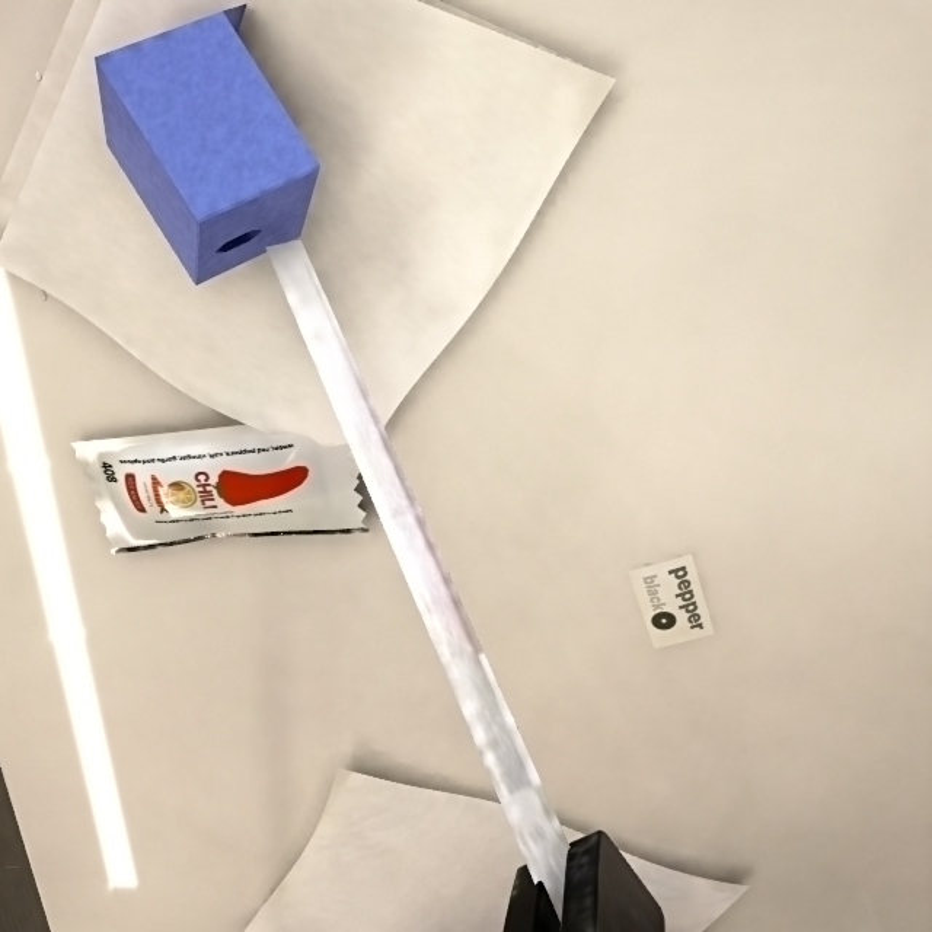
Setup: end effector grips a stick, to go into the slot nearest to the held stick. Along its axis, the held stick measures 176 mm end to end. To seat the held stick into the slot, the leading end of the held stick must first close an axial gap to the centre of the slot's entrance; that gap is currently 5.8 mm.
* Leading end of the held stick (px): [283, 243]
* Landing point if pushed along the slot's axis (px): [270, 222]
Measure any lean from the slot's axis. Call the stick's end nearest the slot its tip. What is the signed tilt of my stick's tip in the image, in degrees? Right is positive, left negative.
8°
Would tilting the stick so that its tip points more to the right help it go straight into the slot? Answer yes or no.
no
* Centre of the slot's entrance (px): [238, 241]
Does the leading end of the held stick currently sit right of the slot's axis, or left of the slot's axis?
Right
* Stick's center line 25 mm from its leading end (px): [319, 327]
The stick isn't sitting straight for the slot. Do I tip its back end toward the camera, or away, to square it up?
Away
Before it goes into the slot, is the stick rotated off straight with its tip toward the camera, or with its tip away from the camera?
It's rotated with its tip away from the camera.
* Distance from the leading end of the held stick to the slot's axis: 8.5 mm
